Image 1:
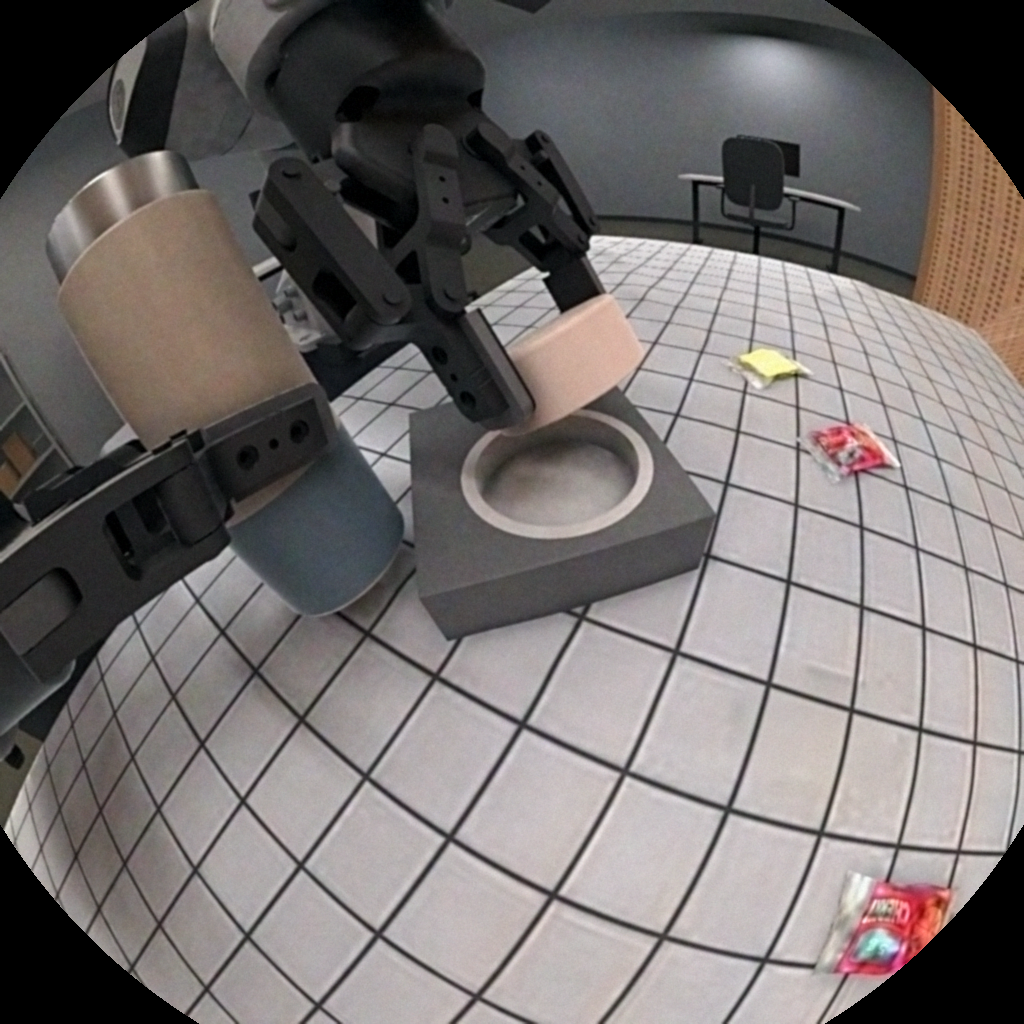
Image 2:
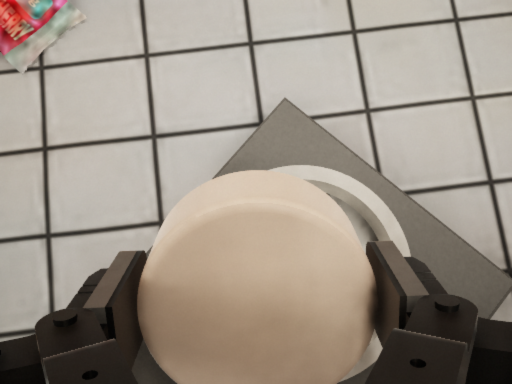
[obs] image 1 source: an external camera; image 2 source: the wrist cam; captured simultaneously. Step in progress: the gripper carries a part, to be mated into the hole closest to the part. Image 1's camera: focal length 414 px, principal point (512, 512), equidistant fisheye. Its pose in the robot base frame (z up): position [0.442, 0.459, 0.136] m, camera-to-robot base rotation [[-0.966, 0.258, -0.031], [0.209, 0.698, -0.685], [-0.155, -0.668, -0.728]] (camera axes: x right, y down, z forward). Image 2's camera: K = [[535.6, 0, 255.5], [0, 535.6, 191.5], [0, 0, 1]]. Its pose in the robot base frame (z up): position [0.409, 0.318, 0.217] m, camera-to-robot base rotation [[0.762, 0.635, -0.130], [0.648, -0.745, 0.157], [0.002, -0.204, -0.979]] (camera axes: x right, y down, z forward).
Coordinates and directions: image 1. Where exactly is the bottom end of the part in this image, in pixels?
(571, 389)
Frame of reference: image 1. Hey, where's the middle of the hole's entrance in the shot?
(555, 462)
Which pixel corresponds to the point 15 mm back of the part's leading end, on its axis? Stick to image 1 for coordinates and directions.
(551, 356)
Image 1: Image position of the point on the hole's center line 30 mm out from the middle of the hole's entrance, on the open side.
(548, 398)
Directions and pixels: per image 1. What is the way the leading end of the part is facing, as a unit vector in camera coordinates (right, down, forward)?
[0.54, 0.76, 0.37]
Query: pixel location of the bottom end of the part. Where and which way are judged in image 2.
(256, 269)
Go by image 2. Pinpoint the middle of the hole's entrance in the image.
(302, 271)
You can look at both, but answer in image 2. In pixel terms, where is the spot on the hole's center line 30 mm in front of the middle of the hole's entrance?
(311, 265)
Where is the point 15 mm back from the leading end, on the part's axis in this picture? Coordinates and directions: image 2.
(257, 294)
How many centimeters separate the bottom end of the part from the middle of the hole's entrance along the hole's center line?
2.46 cm
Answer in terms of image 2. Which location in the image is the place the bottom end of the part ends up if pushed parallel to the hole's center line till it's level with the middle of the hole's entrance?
(256, 273)
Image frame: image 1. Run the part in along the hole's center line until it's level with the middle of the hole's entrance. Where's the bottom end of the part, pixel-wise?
(575, 439)
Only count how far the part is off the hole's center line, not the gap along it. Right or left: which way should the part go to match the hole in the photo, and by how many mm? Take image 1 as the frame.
Left, 8.8 mm
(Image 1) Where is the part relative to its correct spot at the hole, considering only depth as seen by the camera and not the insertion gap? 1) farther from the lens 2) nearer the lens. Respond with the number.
1
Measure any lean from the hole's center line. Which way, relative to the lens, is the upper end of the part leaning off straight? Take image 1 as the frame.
Away from the lens
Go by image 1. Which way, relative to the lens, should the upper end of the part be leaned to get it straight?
Toward the lens
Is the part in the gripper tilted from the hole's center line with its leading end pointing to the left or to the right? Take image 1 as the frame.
right
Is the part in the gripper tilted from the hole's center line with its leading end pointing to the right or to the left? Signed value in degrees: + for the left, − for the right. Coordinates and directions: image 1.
-25
